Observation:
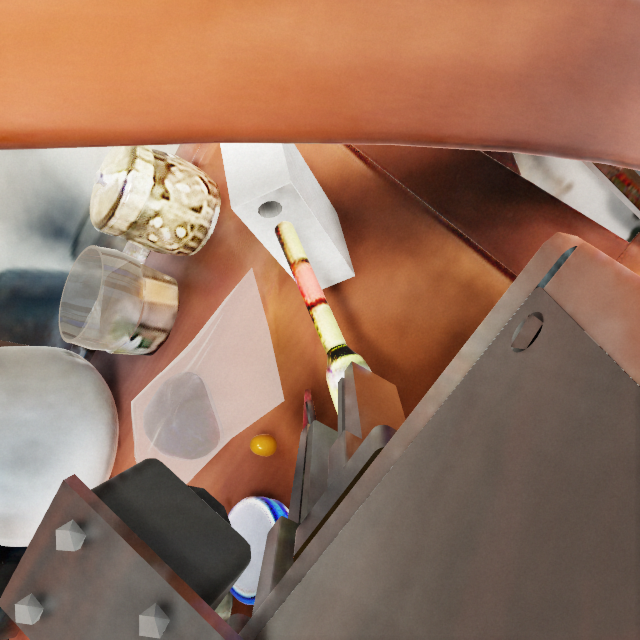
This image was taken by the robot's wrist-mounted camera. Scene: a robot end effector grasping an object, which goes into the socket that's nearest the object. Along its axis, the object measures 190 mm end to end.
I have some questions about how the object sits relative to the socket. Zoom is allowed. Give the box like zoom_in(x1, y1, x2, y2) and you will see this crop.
zoom_in(180, 140, 350, 310)
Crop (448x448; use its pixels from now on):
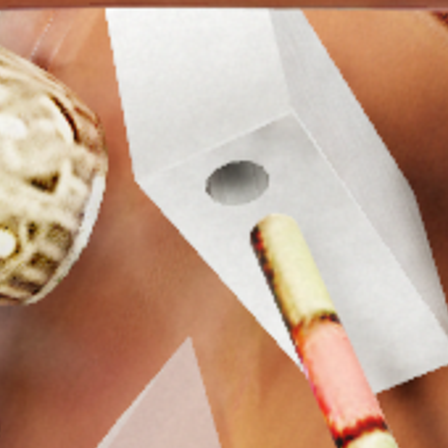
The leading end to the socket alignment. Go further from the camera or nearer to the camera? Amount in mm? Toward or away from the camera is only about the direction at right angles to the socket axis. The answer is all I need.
5.8 mm further
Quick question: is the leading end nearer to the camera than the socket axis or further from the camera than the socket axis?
Nearer
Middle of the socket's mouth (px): [237, 183]
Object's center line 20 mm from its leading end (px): [318, 335]
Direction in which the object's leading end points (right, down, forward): [-0.35, -0.80, 0.48]
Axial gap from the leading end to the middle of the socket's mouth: 13.8 mm
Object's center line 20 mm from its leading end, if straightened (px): [296, 341]
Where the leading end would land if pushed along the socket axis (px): [253, 152]
